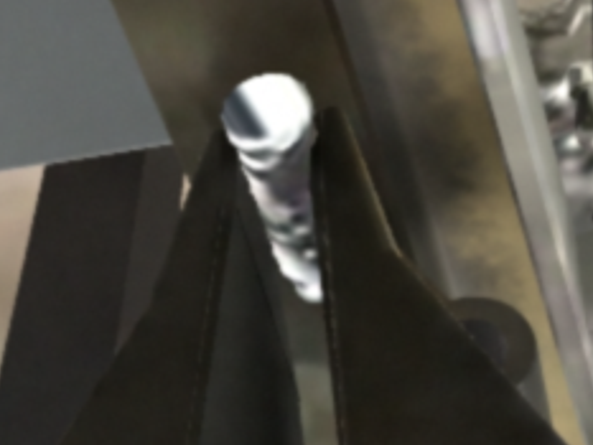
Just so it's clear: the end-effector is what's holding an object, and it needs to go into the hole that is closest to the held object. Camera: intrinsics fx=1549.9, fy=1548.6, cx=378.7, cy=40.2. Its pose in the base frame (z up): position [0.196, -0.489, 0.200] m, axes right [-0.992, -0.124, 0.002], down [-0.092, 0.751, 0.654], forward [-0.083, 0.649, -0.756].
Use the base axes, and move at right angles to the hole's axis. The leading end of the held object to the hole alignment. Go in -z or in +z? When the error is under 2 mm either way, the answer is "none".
+z

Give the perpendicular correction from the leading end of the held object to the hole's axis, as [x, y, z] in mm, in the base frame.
[-13.2, -4.2, 3.0]

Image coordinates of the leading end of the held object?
(324, 281)

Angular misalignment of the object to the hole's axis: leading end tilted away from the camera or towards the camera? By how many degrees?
0°

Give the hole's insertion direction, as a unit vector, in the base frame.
[-0.30, 0.95, 0.00]

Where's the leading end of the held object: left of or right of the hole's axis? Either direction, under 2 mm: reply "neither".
left

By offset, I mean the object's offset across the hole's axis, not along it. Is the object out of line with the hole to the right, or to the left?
left

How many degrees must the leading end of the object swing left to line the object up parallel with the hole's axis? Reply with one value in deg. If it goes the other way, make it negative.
1

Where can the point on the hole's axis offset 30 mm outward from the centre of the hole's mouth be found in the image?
(422, 160)

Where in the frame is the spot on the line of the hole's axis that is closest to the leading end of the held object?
(452, 287)

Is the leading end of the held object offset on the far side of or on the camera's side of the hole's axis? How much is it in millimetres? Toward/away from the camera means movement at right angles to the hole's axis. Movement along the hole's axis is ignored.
far side, 5.7 mm

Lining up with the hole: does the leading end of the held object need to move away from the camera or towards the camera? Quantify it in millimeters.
towards, 5.7 mm

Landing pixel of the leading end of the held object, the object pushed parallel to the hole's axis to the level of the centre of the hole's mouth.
(343, 343)

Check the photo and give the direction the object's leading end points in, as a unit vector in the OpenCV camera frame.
[0.19, 0.74, 0.65]

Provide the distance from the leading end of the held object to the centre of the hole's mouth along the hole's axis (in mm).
10.7 mm

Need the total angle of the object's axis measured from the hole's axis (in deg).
1°
